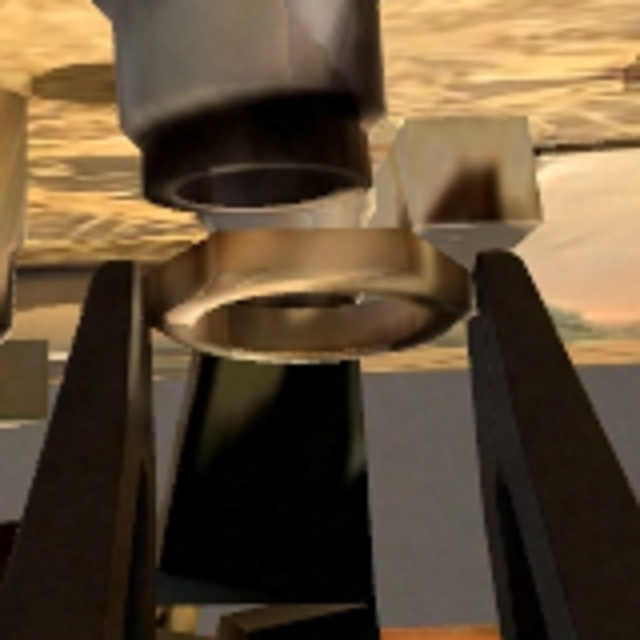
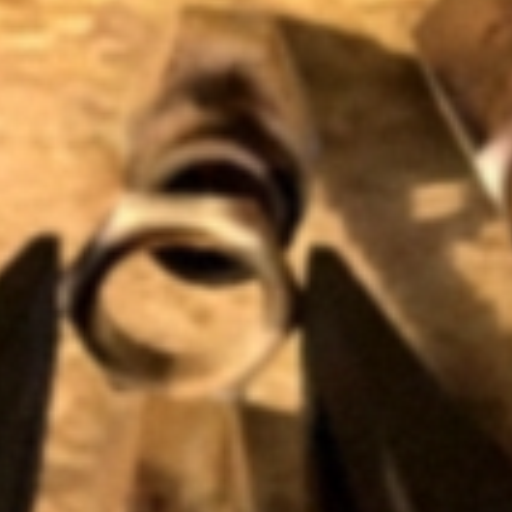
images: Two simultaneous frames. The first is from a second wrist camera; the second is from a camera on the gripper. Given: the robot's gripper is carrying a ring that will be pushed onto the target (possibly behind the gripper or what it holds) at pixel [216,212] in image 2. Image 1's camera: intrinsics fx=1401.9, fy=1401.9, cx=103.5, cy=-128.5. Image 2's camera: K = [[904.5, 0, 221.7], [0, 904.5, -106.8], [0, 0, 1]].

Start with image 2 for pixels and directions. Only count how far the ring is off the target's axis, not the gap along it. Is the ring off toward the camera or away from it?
away
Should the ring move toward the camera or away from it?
toward
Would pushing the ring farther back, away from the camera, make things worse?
Yes
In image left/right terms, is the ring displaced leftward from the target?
Yes
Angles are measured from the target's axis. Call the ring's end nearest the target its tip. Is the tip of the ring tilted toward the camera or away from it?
toward
